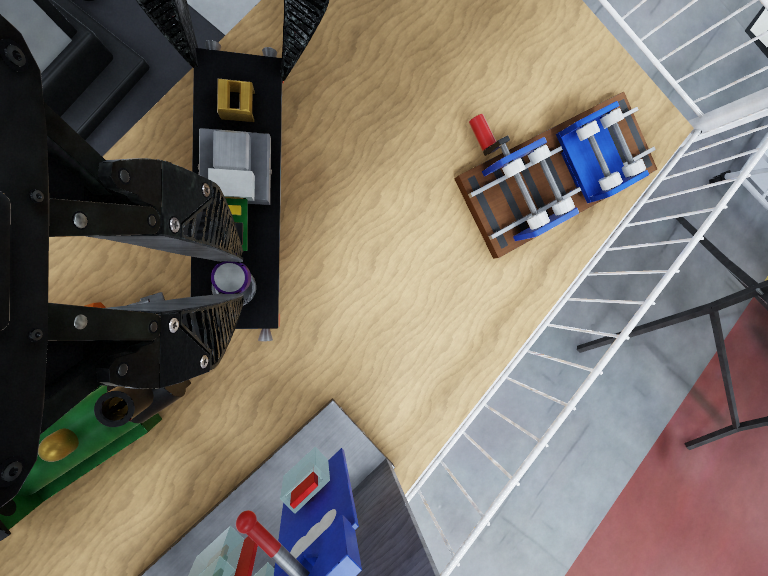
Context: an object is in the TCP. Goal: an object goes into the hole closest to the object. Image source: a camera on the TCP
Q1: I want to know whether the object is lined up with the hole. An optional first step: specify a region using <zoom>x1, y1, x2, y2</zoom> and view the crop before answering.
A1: <zoom>200, 220, 300, 320</zoom>
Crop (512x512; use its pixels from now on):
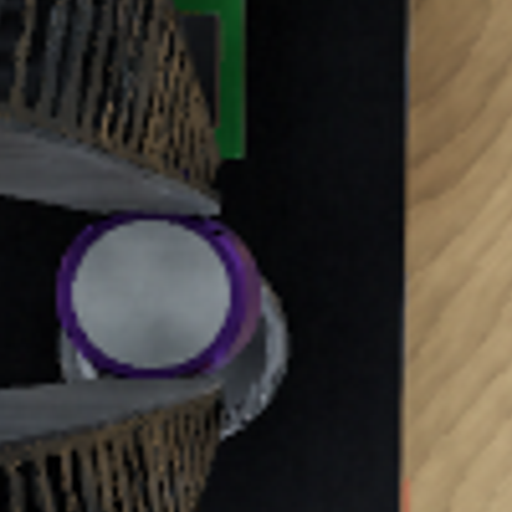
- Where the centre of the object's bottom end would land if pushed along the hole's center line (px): [192, 297]
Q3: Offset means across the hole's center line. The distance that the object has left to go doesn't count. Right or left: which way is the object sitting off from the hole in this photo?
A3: right
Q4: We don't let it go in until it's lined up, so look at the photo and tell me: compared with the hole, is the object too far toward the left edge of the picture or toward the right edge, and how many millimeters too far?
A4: Toward the right edge, 2.3 mm
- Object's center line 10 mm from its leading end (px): [151, 294]
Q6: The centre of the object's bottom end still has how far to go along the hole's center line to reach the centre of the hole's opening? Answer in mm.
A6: Can't tell exactly from nearly end-on: probably 0 to 17 mm. A side view would help.
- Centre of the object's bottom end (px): [171, 295]
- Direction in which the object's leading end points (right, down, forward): [-0.18, -0.01, 0.98]
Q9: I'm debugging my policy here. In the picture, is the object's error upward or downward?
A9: Upward
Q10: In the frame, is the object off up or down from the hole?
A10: up
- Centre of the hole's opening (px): [170, 343]
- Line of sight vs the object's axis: 11 degrees
